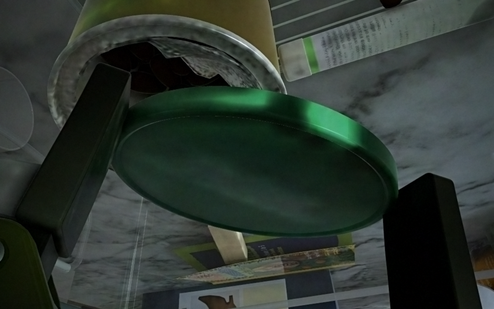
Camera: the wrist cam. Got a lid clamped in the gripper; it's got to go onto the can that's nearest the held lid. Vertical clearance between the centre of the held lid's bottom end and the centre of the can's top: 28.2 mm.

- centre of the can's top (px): x=174, y=123
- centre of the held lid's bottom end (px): x=251, y=175
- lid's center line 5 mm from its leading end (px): x=248, y=190
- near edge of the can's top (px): x=164, y=18
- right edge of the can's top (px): x=288, y=126
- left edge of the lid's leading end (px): x=116, y=150
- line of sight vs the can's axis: 48°
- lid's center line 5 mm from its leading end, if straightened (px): x=252, y=189
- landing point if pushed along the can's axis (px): x=246, y=112
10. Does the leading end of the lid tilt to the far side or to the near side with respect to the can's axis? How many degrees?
near side, 10°
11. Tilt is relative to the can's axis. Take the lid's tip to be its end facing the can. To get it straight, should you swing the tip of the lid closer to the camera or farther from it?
farther
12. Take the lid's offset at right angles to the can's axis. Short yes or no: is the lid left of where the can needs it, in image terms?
No
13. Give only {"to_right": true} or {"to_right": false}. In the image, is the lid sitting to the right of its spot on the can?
{"to_right": true}
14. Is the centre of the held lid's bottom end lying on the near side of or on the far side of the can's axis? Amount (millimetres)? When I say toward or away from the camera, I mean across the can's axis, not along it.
near side, 7.4 mm
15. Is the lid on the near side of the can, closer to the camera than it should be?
Yes
